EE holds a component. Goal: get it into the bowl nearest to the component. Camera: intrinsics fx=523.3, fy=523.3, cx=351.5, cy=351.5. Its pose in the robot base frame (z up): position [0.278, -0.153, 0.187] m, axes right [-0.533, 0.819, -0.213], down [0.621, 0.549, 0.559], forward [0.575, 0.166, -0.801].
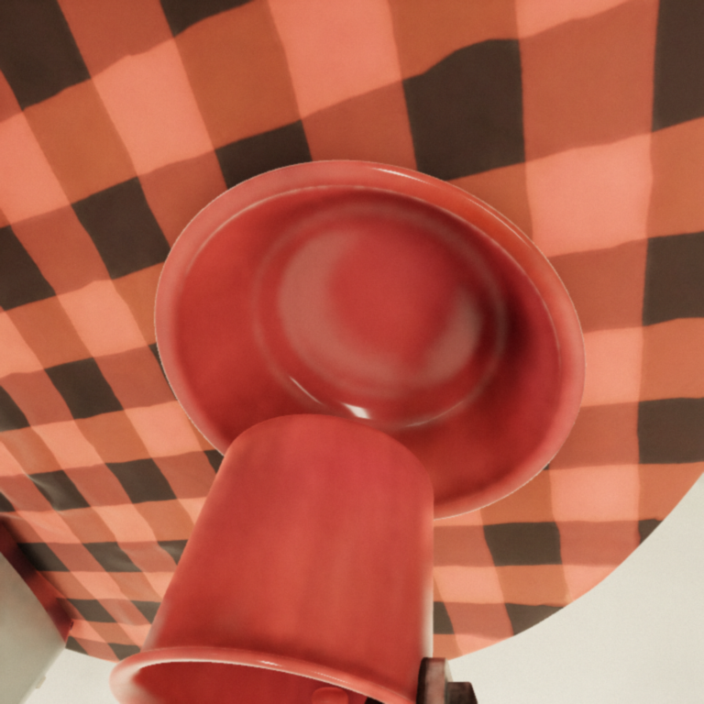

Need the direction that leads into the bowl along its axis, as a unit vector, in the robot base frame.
[0.00, 0.00, -1.00]
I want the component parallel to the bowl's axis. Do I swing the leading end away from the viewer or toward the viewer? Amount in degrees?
away, 3.9 deg
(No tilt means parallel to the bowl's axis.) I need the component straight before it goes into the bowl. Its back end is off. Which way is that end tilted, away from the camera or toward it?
Away from the camera.
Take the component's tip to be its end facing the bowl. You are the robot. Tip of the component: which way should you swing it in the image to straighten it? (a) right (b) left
a
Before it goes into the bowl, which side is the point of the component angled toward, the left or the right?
It's angled toward the left.
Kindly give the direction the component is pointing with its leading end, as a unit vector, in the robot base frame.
[-0.03, -0.11, -0.99]
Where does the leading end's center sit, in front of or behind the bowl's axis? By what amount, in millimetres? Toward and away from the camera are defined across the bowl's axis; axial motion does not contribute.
behind, 33 mm
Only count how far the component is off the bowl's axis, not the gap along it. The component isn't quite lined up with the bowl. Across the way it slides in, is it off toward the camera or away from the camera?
away
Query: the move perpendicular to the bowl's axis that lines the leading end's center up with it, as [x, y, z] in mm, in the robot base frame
[-29.9, -13.2, 0.0]
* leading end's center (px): [328, 482]
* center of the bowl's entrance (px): [353, 383]
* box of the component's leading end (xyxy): [229, 411, 429, 538]
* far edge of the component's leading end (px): [310, 532]
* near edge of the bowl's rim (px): [416, 192]
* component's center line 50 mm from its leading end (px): [300, 614]
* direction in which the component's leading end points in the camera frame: [0.14, -0.64, 0.76]
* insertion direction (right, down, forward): [0.21, -0.56, 0.80]
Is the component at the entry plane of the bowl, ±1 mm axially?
no
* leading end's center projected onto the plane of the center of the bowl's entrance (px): [341, 442]
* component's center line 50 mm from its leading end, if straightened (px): [287, 605]
